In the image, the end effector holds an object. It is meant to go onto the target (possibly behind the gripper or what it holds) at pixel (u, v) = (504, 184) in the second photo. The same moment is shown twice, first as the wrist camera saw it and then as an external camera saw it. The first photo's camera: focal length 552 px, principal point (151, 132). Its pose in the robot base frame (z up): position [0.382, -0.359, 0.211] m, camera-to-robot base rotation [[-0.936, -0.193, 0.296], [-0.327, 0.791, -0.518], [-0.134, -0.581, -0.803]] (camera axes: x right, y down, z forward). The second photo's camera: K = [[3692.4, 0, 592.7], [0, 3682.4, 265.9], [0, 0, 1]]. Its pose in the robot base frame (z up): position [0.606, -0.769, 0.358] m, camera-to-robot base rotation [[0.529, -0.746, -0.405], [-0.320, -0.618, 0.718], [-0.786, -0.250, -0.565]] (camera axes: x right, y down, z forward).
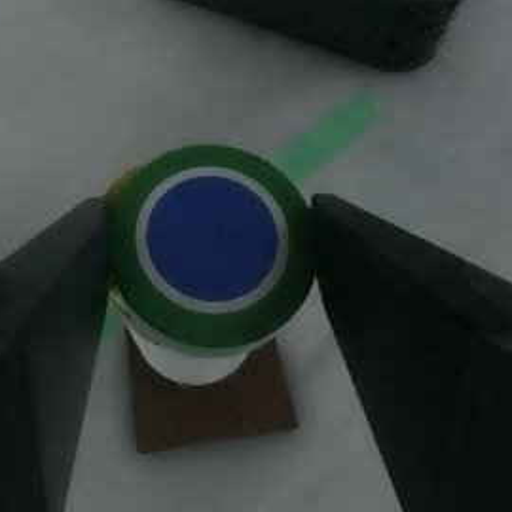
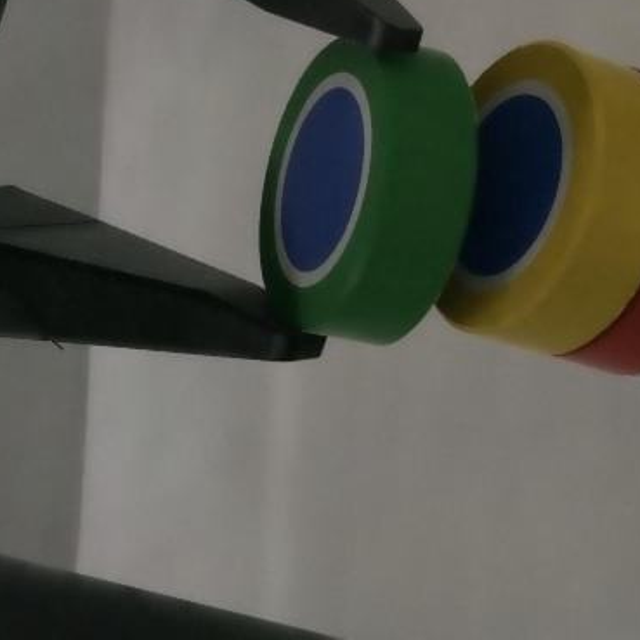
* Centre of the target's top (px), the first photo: (174, 226)
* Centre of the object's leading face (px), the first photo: (207, 256)
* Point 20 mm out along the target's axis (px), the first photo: (164, 182)
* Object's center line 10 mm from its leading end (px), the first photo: (210, 240)
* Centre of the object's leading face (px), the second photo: (409, 198)
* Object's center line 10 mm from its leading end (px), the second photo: (342, 183)
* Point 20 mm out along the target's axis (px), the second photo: (380, 144)
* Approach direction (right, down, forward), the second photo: [0.79, 0.25, 0.57]
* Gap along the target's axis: 6.2 mm
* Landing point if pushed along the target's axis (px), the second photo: (447, 210)
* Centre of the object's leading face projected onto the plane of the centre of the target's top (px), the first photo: (209, 267)
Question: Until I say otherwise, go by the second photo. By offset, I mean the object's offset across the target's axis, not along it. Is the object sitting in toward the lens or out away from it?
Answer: out
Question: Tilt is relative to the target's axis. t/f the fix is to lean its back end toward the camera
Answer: true
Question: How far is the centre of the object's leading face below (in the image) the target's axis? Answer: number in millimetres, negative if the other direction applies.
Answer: 5.6
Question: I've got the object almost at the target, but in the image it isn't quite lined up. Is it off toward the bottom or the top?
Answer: bottom
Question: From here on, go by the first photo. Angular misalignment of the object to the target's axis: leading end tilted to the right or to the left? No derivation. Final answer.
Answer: Left
